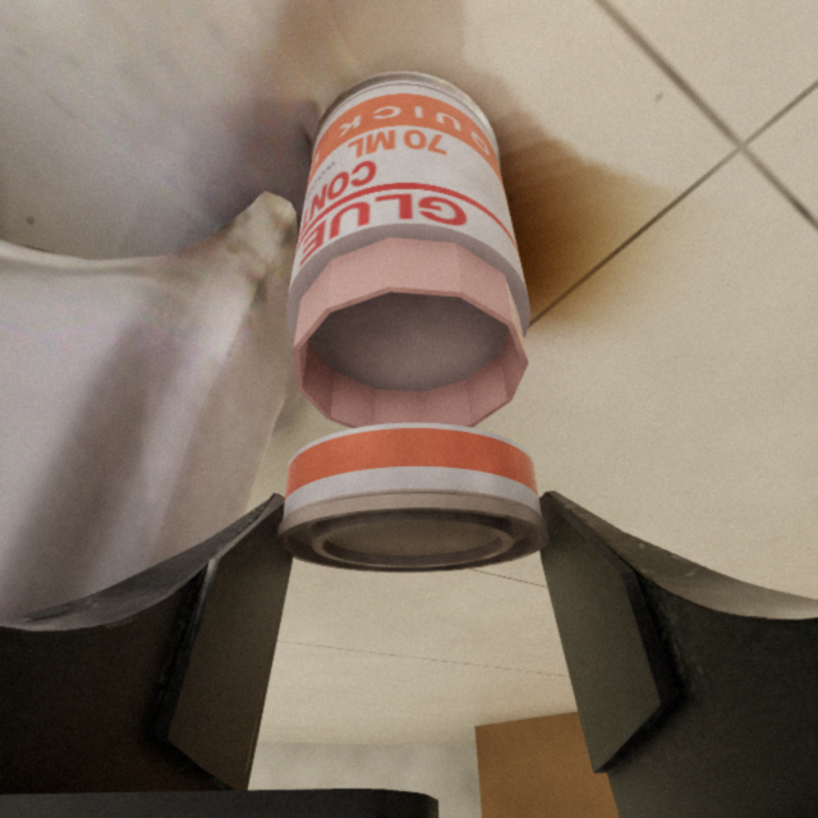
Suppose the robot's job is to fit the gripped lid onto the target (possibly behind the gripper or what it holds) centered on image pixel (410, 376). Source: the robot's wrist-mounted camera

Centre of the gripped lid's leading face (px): (411, 476)
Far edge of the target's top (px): (411, 439)
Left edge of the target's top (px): (293, 379)
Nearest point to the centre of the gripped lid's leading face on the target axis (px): (411, 428)
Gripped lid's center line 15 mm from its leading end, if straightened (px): (413, 526)
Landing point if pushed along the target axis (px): (410, 427)

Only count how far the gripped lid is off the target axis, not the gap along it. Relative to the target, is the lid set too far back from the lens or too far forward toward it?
Too far back from the lens, 23.9 mm.

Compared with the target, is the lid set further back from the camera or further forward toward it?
Further back

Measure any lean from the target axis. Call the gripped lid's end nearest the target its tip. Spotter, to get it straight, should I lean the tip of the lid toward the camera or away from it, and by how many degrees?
Away from the camera, 8°

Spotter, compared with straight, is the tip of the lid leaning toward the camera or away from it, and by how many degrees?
Toward the camera, 8°
